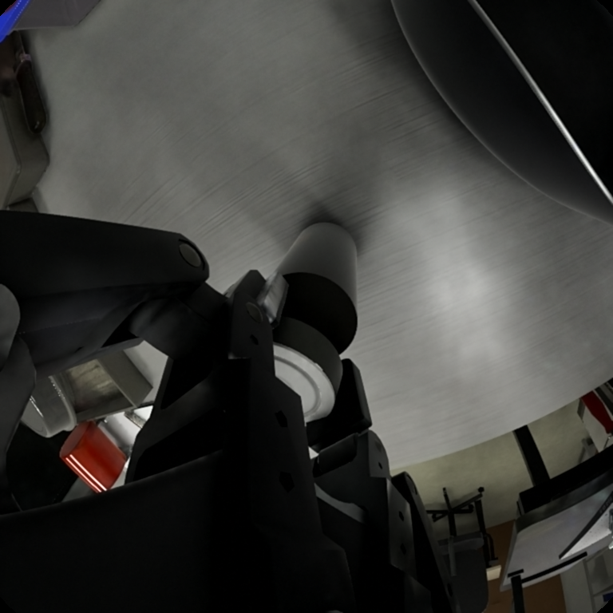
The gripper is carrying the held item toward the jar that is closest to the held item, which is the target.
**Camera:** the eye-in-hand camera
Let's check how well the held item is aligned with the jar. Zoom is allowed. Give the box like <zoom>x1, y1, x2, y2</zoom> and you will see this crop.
<zoom>170, 190, 390, 410</zoom>
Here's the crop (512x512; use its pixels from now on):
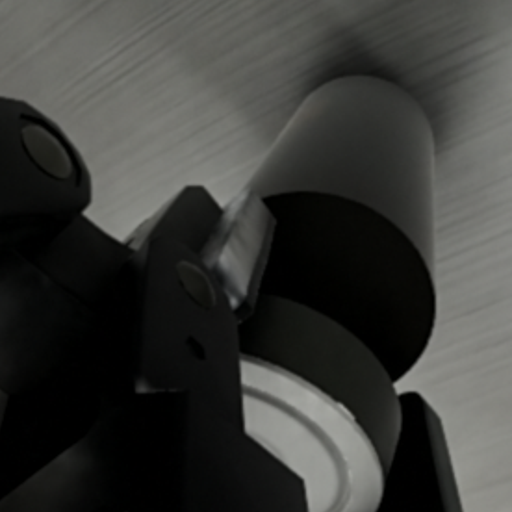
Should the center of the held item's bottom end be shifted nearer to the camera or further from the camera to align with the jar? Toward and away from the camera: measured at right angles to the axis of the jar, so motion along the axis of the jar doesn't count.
nearer
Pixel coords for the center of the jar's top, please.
(311, 307)
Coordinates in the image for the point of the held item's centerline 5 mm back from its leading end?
(257, 423)
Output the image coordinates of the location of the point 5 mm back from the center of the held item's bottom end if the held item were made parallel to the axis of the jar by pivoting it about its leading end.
(261, 421)
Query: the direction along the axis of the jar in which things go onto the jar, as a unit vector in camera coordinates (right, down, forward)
[0.15, -0.46, 0.87]
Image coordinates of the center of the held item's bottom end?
(268, 400)
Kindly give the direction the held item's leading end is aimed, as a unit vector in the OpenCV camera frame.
[0.27, -0.55, 0.79]
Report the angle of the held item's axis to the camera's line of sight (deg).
49.3
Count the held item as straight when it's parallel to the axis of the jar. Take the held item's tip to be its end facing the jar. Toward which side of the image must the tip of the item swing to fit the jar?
Left
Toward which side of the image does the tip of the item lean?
Right
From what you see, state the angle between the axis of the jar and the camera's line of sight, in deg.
32.2
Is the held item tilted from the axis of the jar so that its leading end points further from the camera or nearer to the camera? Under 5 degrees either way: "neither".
nearer
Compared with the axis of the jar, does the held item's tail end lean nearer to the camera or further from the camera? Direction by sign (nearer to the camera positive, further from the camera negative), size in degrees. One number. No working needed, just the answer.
-8.3
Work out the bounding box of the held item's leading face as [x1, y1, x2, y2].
[148, 290, 400, 486]
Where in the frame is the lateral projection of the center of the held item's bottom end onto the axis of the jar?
(294, 360)
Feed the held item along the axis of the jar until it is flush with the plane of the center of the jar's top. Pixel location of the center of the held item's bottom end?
(287, 346)
